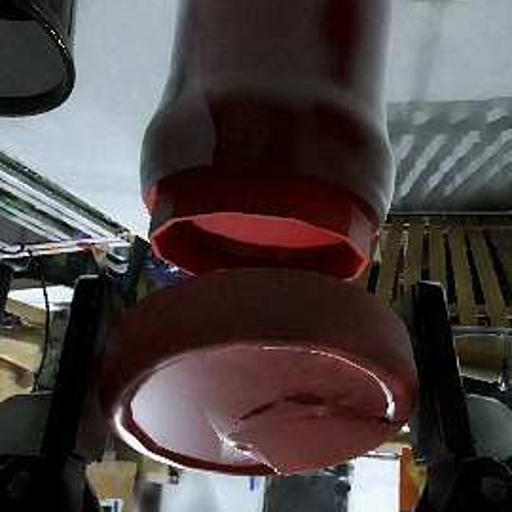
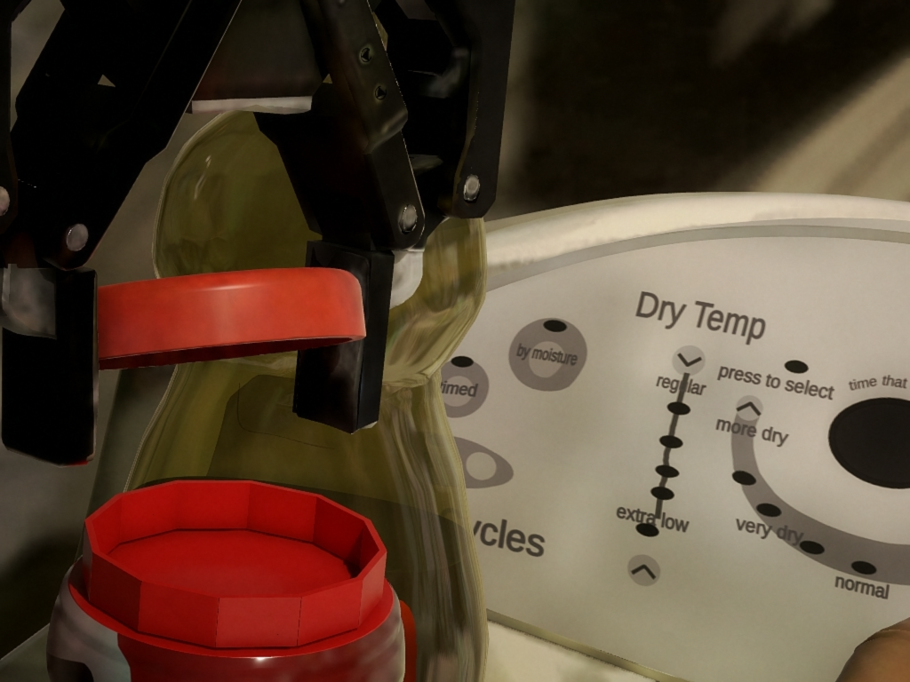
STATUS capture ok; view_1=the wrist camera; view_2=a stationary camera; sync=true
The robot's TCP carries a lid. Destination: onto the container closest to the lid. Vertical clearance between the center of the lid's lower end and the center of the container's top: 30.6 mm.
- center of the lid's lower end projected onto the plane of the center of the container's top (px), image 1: (273,234)
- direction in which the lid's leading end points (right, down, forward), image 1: [-0.04, -0.75, 0.66]
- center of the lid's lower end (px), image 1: (260,363)
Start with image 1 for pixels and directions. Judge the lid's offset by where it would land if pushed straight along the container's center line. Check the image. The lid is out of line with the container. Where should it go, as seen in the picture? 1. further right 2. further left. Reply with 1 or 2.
2
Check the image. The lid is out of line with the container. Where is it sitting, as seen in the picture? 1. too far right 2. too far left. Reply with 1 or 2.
1
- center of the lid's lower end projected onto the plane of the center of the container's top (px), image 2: (191,500)
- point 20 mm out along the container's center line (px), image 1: (250,331)
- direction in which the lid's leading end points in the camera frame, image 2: [0.10, 0.99, -0.04]
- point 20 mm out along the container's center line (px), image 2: (243,438)
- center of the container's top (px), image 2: (236,534)
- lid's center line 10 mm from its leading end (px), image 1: (260,404)
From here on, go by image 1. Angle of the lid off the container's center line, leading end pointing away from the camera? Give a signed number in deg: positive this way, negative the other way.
22
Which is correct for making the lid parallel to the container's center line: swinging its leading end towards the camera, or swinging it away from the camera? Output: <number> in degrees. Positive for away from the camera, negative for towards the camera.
-22
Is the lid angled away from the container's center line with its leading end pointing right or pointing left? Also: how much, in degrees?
5° left
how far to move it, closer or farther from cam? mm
farther, 18.3 mm
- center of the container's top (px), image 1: (258,258)
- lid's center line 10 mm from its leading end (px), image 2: (196,305)
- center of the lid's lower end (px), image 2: (201,355)
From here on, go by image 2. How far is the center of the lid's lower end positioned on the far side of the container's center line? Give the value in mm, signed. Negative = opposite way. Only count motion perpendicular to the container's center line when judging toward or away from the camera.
16.1
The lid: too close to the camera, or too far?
Too far
